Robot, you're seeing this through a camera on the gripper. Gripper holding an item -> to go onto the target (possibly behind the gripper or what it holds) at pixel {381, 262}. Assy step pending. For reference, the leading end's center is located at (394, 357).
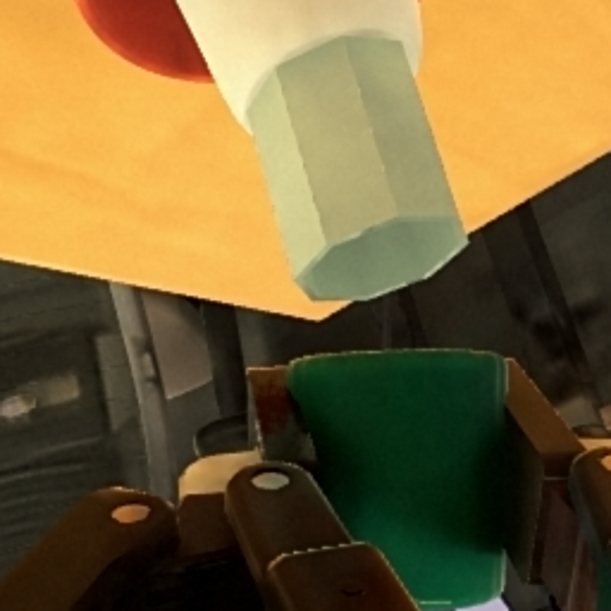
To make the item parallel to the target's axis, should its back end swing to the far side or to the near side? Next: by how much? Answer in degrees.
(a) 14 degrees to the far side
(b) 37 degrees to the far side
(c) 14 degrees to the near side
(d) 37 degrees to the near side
c
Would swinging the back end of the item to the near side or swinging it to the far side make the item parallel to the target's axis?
Near side
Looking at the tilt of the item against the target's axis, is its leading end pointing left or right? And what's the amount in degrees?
Right, 16 degrees
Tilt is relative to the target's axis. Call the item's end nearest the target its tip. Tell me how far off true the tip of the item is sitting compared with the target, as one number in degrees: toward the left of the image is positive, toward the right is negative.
-16°
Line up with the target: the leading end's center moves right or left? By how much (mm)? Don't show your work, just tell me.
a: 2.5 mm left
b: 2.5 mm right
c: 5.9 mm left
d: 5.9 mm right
b
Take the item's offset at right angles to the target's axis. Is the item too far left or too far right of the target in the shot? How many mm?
Left, 2.5 mm
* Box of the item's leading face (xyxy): [286, 348, 506, 364]
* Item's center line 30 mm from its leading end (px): (395, 543)
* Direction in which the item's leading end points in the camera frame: [-0.02, -1.00, -0.03]
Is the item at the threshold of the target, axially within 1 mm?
No
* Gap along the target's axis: 15.0 mm
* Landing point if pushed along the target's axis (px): (368, 274)
